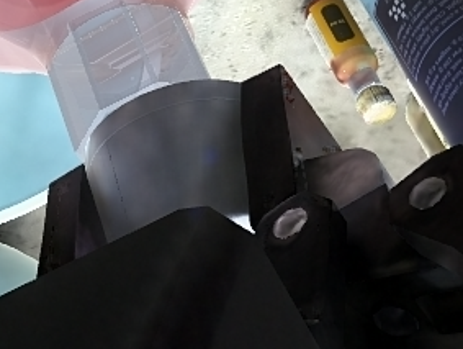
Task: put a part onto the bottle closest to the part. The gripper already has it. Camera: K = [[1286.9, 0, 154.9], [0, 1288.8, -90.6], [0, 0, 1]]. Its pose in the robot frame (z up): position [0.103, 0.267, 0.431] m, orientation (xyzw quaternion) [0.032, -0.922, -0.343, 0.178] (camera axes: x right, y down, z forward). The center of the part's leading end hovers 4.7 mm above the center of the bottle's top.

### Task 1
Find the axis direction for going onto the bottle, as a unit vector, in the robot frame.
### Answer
[0.00, 0.00, -1.00]
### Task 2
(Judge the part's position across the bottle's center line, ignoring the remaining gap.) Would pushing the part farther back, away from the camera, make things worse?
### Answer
No
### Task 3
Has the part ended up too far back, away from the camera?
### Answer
No
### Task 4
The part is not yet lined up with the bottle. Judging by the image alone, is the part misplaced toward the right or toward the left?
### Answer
Toward the right
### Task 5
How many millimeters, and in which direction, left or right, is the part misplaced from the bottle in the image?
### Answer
4 mm, right
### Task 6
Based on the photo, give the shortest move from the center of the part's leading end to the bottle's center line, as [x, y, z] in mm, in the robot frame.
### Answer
[2.5, 4.3, 0.0]
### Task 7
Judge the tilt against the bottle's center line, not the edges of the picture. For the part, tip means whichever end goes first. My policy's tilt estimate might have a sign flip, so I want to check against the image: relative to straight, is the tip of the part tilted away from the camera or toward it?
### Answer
The tip is tilted toward the camera.
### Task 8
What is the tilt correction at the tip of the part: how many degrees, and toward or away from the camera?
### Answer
2.7° away from the camera
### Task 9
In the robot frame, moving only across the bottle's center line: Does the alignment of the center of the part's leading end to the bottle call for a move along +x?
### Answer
yes
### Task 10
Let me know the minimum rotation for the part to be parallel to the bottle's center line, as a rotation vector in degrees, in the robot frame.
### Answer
[5, -4, 0]
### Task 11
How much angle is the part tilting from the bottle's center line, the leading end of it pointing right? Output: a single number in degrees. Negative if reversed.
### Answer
6.1
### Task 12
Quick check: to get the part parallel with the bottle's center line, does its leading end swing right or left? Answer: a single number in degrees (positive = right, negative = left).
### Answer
-6.1
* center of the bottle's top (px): [153, 135]
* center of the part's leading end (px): [180, 138]
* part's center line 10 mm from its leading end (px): [194, 190]
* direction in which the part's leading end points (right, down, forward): [-0.22, -0.71, 0.67]
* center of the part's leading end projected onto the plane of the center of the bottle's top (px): [171, 117]
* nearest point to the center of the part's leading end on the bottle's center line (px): [161, 157]
